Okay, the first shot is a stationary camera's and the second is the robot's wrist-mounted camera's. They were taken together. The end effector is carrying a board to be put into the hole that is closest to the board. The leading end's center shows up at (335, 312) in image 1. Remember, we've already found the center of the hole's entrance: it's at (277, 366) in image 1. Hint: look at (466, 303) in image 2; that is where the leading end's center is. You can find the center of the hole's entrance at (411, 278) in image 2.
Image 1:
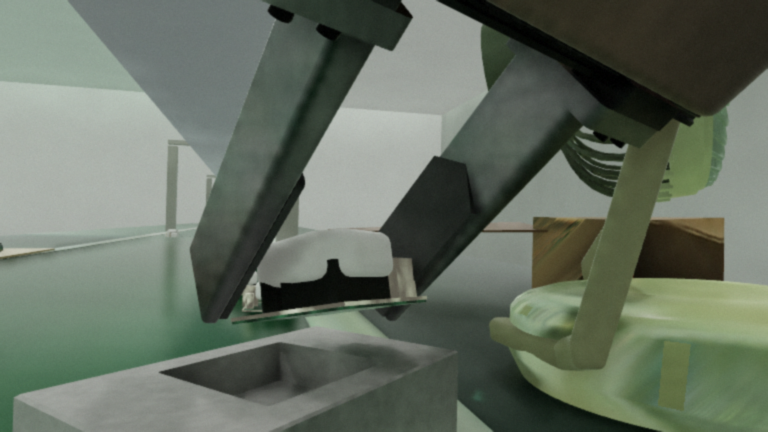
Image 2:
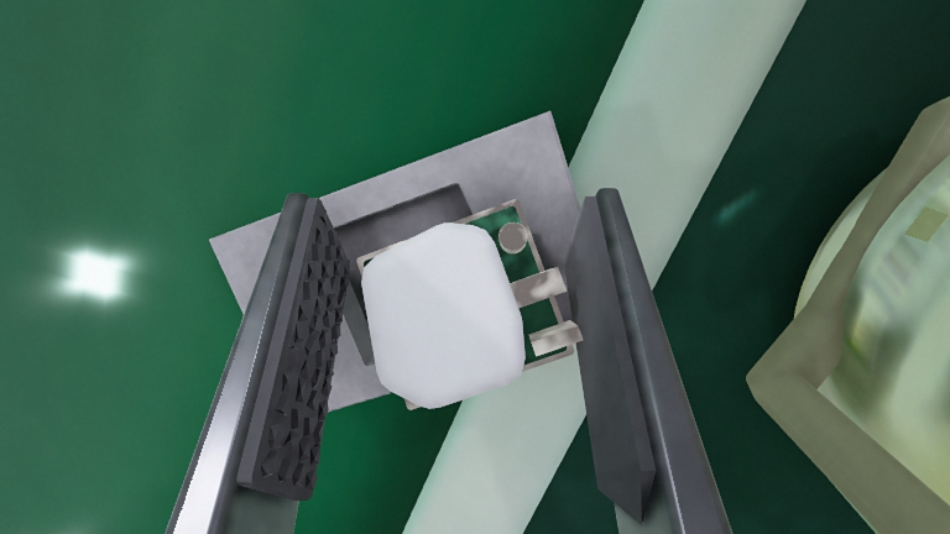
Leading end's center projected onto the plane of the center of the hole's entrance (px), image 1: (334, 360)
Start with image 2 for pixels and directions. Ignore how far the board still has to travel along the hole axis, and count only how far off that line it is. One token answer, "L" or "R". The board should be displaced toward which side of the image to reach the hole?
L
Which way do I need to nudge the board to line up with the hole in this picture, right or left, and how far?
Left, 16.0 mm
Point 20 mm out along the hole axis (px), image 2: (392, 298)
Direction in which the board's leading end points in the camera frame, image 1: [0.12, 0.98, -0.19]
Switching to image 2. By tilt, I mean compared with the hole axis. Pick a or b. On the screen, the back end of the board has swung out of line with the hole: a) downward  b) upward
b
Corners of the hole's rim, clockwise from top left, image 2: (309, 235), (463, 179), (513, 321), (365, 367)
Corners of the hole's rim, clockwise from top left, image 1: (156, 372), (283, 341), (385, 362), (268, 406)
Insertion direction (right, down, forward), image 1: [-0.02, 1.00, -0.01]
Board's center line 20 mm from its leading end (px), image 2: (455, 309)
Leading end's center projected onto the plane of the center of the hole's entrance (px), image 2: (471, 289)
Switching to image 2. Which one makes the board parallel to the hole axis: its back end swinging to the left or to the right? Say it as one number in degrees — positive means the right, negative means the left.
1
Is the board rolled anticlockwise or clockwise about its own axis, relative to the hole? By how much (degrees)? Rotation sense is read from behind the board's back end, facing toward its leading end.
Anticlockwise, 1 degree
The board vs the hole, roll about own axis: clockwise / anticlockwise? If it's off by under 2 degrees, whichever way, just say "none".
none
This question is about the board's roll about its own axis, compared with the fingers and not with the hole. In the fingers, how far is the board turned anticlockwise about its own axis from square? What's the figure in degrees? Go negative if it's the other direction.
19
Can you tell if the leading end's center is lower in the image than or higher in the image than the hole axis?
Lower
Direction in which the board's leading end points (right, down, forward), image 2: [0.08, 0.02, 1.00]
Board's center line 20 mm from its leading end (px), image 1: (328, 241)
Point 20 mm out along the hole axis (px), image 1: (279, 291)
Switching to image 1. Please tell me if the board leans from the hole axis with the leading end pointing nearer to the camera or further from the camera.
Nearer
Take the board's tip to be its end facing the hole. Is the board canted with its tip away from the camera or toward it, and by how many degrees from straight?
Tip toward the camera, 11°
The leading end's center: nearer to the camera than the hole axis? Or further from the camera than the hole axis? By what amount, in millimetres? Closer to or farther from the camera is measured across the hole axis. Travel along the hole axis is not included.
Further, 5.3 mm
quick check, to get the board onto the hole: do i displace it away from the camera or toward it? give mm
toward the camera, 5.3 mm
